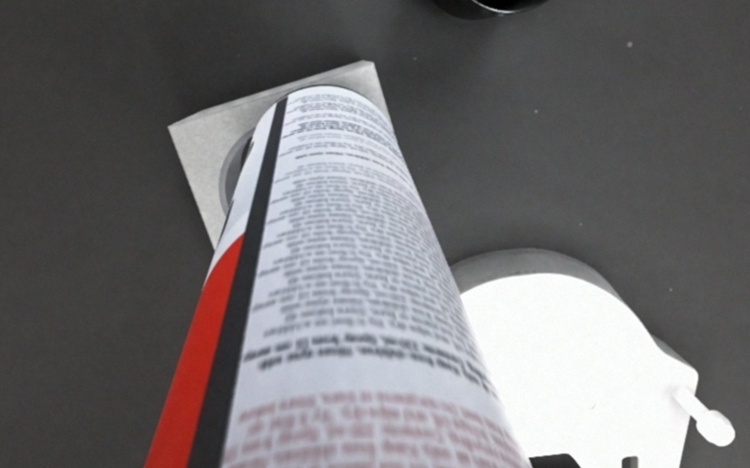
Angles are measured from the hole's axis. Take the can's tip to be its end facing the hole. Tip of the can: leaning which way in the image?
Left
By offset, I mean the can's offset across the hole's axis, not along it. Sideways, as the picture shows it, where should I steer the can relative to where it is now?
Further left
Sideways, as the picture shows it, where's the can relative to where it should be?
Too far right
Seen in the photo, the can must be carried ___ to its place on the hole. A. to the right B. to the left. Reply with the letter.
B
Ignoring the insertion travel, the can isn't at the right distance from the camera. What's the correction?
Move it farther from the camera.
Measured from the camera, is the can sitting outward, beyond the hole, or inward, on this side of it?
Inward
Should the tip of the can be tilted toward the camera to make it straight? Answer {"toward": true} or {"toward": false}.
{"toward": false}
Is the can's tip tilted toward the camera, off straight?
Yes.
